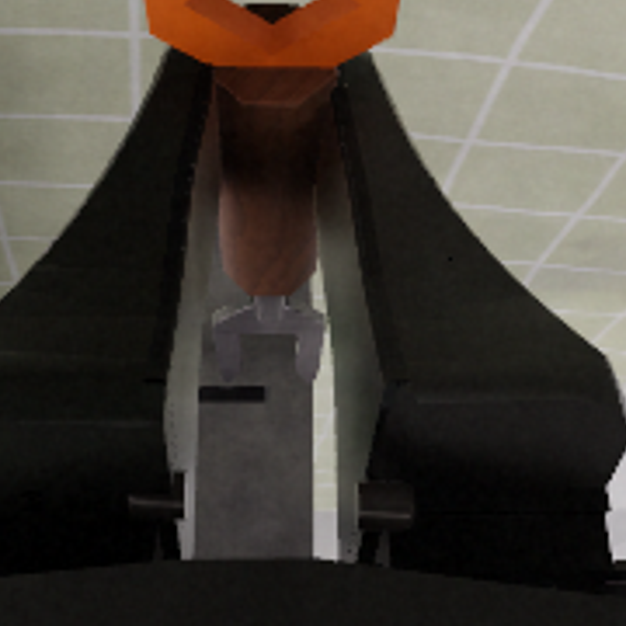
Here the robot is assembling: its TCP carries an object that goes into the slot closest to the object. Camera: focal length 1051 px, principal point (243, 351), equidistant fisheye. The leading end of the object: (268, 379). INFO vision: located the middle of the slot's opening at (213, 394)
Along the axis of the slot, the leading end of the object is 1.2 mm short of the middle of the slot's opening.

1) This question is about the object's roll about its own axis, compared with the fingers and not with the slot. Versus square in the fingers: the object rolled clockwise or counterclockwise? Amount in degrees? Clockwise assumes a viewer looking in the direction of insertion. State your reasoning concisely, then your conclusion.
Across its leading end, its midline runs from (223, 378) to (313, 379)
Square in the fingers, that would run from (223, 378) to (313, 379)
So it's rolled about 0°
Answer: 0 degrees
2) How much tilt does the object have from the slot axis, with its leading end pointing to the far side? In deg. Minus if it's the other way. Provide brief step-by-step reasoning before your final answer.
If it were straight, the object would be seen about 19° from end-on
It's seen about 18° from end-on
Its rear end leans 19 - 18 = 1° to the near side, so its leading end points to the far side
Answer: 1
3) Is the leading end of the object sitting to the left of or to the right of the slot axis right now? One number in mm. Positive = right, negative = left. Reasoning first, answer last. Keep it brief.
Leading end at (268, 379), slot at (213, 394)
Gap along the axis ≈ 1.2 mm
Pushed straight in, it lands at (268, 380)
Its miss has a component of 56.5 px right
Scale that way ≈ 4.04 px/mm
Offset = 56.5 / 4.04 = 14.0 mm
Answer: 14.0
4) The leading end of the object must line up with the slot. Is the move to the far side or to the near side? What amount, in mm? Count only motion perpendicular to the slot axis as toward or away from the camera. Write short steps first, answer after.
Leading end at (268, 379), slot at (213, 394)
Gap along the axis ≈ 1.2 mm
Pushed straight in, it lands at (268, 380)
Its miss has a component of 5.9 px to the far side
Scale that way ≈ 3.83 px/mm
Offset = 5.9 / 3.83 = 1.5 mm
Answer: 1.5 mm to the near side
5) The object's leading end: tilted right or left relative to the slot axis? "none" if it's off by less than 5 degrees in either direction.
none
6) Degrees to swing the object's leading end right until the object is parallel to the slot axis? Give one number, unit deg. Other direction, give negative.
1
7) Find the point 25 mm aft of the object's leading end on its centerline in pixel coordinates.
(269, 344)
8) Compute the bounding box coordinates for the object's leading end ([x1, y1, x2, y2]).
[223, 373, 313, 384]
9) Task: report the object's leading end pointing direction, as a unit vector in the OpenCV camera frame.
[0.02, 0.33, 0.94]
